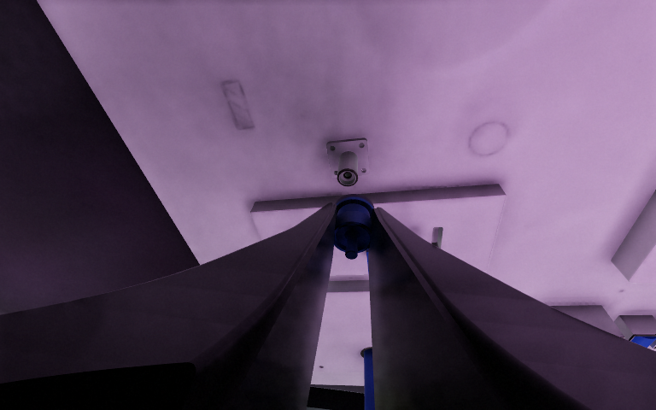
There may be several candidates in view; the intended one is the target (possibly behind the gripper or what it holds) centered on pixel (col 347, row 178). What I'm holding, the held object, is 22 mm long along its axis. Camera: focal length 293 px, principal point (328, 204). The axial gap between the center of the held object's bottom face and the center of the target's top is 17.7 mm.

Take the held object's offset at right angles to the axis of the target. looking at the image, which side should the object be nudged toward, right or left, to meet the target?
left
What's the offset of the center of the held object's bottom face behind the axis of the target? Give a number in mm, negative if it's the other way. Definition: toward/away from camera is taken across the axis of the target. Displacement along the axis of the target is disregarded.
2
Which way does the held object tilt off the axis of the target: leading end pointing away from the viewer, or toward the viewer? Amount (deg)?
away, 2 degrees
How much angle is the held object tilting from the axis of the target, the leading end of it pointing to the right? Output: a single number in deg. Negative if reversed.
1
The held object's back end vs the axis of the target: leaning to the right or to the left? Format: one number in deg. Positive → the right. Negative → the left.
-1
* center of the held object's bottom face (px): (353, 209)
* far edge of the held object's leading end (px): (353, 225)
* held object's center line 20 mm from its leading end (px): (351, 250)
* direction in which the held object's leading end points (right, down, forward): [0.10, -0.59, 0.80]
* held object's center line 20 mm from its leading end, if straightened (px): (352, 251)
